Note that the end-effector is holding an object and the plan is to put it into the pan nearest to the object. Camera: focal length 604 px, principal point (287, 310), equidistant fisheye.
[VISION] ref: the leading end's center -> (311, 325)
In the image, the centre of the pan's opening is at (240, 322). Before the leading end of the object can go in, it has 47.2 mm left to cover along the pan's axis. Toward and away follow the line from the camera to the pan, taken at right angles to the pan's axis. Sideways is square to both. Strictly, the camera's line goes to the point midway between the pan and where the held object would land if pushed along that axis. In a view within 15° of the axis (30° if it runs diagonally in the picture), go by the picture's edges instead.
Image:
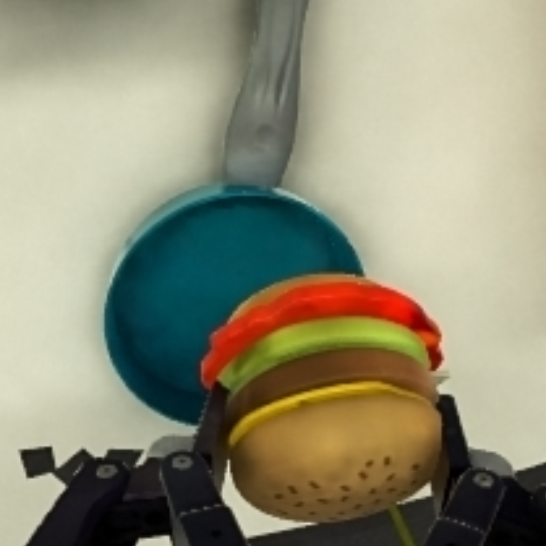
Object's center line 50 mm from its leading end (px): (337, 461)
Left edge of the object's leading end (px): (229, 346)
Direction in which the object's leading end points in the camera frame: [-0.14, -0.80, 0.59]
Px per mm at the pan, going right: 2.4
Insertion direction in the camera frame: [-0.25, -0.47, 0.84]
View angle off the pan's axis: 32°
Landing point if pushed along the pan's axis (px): (278, 268)
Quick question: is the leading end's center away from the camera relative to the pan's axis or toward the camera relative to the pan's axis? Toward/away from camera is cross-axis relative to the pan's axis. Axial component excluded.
Toward
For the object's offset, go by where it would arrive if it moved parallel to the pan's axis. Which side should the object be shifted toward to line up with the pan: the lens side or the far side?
the far side
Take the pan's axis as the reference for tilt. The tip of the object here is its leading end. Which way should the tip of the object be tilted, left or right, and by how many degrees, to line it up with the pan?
Left, 14 degrees
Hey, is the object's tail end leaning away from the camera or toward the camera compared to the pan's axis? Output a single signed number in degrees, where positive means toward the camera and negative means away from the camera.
-21
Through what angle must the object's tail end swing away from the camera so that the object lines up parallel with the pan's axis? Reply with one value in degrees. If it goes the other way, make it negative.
-21
